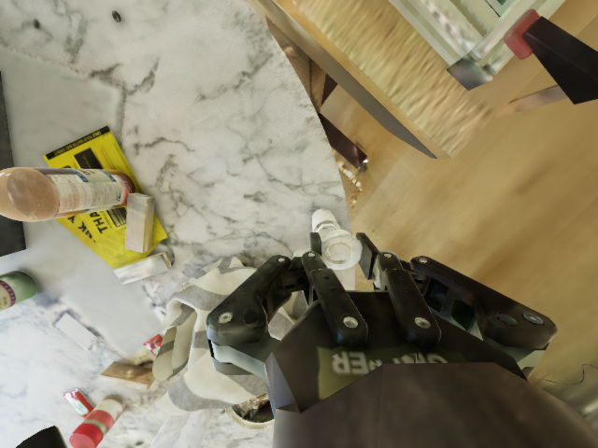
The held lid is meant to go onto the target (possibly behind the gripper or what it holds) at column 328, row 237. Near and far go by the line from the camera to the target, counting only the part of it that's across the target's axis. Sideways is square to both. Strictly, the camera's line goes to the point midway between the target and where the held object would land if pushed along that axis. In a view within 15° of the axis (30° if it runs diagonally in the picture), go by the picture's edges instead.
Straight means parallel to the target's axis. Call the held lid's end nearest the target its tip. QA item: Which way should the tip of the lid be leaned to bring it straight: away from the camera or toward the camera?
The tip should be leaned 18° away from the camera.
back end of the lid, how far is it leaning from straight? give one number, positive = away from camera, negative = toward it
+18°
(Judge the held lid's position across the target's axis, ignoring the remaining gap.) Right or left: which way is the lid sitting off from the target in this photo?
right
